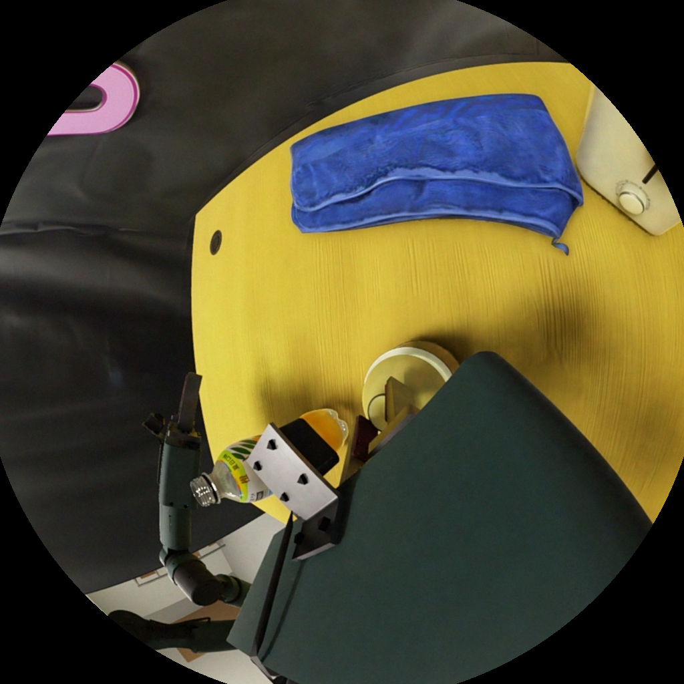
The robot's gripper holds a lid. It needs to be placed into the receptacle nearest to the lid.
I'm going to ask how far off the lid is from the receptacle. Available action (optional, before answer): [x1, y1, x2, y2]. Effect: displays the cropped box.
[340, 250, 530, 440]
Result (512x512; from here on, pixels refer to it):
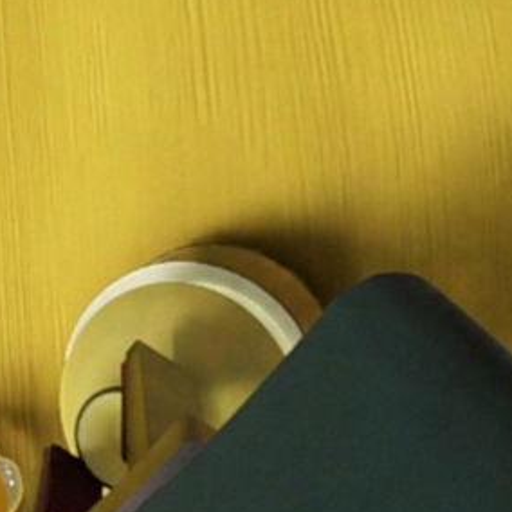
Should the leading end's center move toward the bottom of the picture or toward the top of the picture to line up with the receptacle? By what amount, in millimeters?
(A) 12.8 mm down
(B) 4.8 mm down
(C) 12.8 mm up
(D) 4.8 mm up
B
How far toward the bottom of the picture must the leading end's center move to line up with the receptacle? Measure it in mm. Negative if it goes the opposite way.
4.8
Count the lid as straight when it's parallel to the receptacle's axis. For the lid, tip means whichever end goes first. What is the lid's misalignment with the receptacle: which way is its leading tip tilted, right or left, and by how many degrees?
Right, 4 degrees
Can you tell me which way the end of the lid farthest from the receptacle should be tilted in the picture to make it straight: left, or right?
Right
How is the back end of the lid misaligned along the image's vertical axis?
Tilted up
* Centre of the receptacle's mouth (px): (183, 398)
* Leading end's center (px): (173, 412)
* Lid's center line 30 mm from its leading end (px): (123, 440)
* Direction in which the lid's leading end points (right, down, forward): [0.62, -0.02, 0.79]
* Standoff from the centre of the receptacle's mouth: 27.2 mm
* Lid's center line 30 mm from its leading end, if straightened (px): (130, 448)
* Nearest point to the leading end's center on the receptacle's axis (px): (152, 424)
